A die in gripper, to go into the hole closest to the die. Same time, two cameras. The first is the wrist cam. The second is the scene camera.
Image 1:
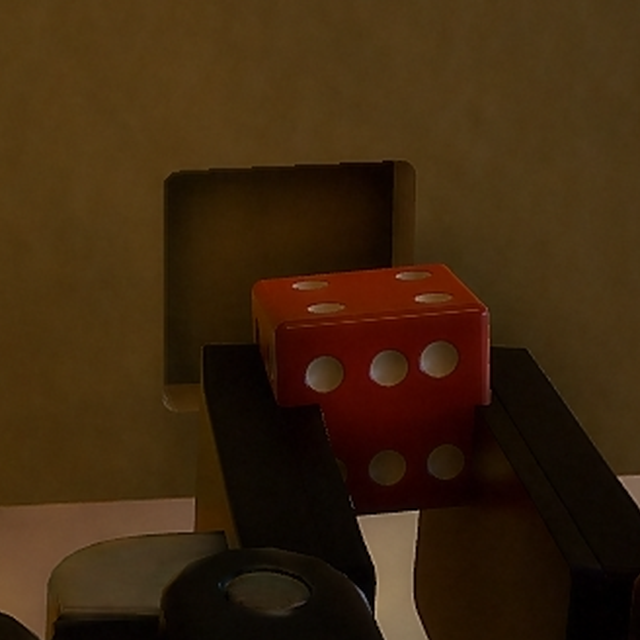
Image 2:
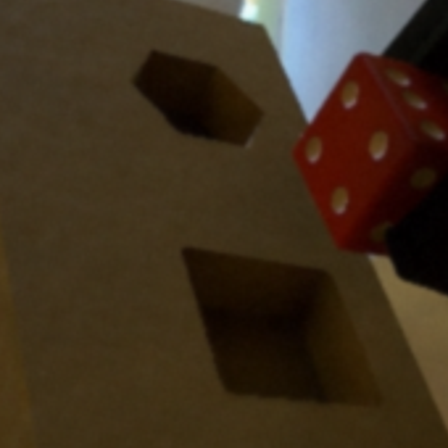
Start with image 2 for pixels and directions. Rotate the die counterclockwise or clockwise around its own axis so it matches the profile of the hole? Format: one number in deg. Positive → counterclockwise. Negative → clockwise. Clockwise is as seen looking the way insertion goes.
-3
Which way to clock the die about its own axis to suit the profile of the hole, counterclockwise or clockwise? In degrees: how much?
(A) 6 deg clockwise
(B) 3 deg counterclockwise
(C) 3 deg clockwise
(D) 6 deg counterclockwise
C
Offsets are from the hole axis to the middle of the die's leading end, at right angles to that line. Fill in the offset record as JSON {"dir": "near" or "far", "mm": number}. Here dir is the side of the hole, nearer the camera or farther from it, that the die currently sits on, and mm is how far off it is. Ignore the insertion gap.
{"dir": "far", "mm": 3.1}
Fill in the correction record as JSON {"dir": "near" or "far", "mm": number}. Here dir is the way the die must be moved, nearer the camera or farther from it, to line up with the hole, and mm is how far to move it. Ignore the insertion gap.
{"dir": "near", "mm": 3.1}
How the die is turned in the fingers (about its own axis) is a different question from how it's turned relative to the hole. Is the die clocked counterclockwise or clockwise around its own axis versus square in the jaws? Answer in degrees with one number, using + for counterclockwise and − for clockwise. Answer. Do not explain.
+5
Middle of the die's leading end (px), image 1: [351, 363]
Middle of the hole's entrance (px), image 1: [288, 287]
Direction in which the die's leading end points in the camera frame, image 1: [-0.05, -0.19, 0.98]
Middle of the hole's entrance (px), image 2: [282, 326]
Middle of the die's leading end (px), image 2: [367, 210]
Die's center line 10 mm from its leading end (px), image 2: [416, 138]
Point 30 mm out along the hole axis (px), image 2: [426, 119]
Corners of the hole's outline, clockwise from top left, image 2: [179, 245], [329, 268], [387, 407], [225, 396]
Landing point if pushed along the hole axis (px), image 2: [295, 314]
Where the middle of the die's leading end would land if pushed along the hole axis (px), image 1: [314, 314]
